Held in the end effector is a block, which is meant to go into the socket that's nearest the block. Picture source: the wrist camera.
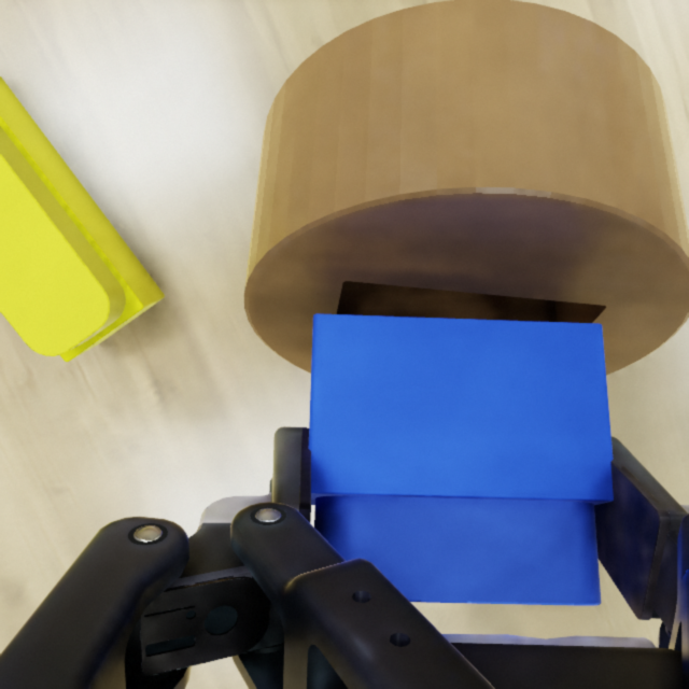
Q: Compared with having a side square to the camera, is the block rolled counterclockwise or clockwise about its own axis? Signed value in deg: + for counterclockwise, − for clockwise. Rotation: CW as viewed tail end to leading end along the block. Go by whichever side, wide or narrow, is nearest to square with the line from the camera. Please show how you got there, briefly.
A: Across its leading end, its midline runs from (313, 334) to (578, 343)
Square to the camera, that would run from (315, 342) to (584, 336)
So it's rolled about 10° clockwise
Answer: -10
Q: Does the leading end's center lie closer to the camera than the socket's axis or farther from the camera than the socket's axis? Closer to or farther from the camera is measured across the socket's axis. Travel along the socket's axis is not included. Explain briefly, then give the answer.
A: Leading end at (446, 339), socket at (460, 323)
Gap along the axis ≈ 10.2 mm
Pushed straight in, it lands at (446, 301)
Its miss has a component of 22.3 px closer to the camera
Scale that way ≈ 1.88 px/mm
Offset = 22.3 / 1.88 = 11.9 mm
Answer: Closer
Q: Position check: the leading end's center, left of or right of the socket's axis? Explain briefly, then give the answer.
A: Leading end at (446, 339), socket at (460, 323)
Gap along the axis ≈ 10.2 mm
Pushed straight in, it lands at (446, 301)
Its miss has a component of 14.2 px left
Scale that way ≈ 4.05 px/mm
Offset = 14.2 / 4.05 = 3.5 mm
Answer: Left
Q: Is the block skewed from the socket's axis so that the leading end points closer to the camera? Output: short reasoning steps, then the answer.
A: If it were straight, the block would be seen about 64° from end-on
It's seen about 73° from end-on
Its tail end leans 73 - 64 = 9° farther from the camera, so its leading end points closer to the camera
Answer: Yes
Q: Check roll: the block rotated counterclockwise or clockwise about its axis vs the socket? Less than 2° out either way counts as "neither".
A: Counterclockwise
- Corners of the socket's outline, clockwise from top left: (343, 280), (607, 305), (559, 359), (331, 339)
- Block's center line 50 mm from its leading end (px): (450, 559)
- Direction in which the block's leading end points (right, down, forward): [0.02, -0.96, 0.29]
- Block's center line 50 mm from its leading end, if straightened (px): (449, 555)
